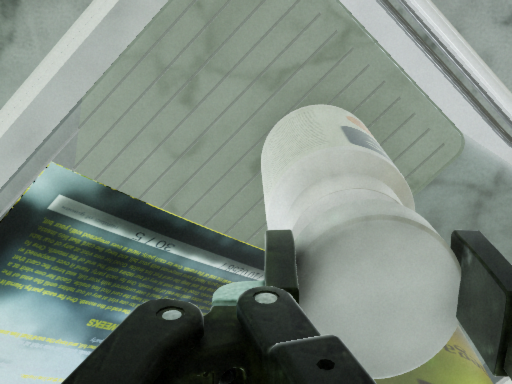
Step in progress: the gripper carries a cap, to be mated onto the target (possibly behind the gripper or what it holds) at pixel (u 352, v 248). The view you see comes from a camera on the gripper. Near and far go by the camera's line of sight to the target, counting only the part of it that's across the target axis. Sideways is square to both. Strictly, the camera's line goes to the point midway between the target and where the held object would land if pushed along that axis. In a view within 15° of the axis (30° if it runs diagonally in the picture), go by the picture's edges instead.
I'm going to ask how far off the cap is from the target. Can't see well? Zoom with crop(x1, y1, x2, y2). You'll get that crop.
crop(180, 124, 440, 384)
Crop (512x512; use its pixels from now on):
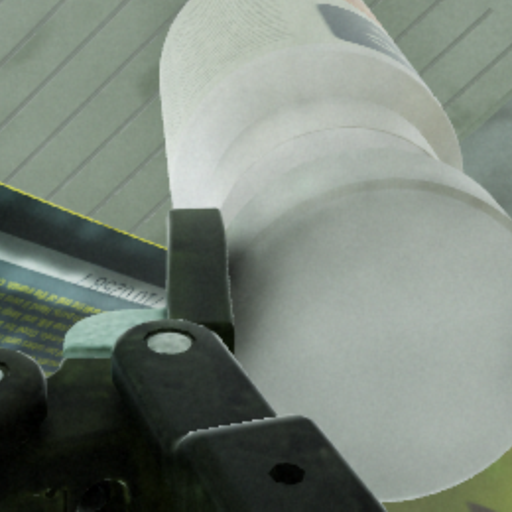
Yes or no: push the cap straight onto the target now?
No. Tilt the cap's tail end 6° away from the viewer, pivoting on its leading end. Then push it straight on.
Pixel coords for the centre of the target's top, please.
[340, 246]
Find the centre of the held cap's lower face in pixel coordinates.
[365, 303]
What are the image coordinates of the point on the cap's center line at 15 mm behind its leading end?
[385, 347]
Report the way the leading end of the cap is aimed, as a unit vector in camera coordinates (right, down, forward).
[0.00, -0.26, 0.97]
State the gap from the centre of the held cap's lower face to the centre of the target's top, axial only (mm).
18.8 mm
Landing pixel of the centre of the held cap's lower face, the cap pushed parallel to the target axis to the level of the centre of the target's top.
[342, 245]
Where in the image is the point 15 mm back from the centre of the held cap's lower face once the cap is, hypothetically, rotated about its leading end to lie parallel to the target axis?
[387, 358]
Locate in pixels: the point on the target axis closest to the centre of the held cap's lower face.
[362, 303]
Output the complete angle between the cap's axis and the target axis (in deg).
6°
